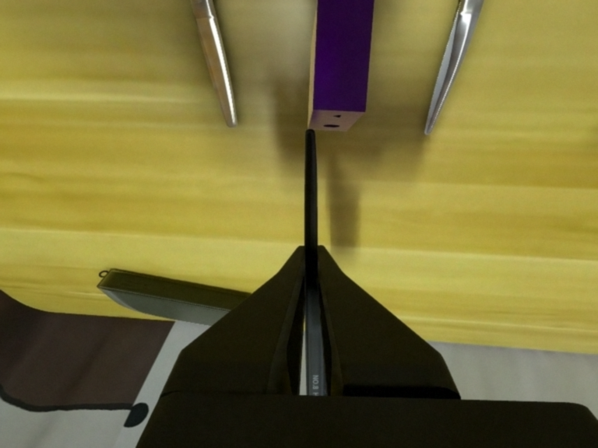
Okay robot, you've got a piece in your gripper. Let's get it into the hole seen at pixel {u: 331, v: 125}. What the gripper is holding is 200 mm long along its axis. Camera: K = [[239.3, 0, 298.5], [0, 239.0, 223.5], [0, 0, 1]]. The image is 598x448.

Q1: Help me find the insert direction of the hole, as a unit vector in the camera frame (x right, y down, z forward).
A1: [0.04, -0.99, -0.16]
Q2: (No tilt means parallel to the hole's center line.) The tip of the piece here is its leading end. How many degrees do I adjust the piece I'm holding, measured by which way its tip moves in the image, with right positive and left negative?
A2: 3°
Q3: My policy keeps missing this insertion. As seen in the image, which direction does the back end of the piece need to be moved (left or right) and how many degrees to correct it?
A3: Left, 3 degrees
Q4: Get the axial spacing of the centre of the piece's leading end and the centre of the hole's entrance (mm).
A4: 1.7 mm
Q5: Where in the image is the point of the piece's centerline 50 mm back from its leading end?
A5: [311, 235]
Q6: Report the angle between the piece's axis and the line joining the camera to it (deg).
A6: 77 degrees
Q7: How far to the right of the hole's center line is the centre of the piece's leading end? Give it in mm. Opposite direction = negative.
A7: -9.8
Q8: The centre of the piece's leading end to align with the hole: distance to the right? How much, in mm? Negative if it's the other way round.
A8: 9.8
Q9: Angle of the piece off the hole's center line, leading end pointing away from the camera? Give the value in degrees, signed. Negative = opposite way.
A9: 1
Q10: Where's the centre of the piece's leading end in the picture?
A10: [310, 129]
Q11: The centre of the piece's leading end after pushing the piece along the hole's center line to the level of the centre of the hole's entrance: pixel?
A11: [310, 125]
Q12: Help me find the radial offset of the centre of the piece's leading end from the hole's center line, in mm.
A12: 9.8 mm
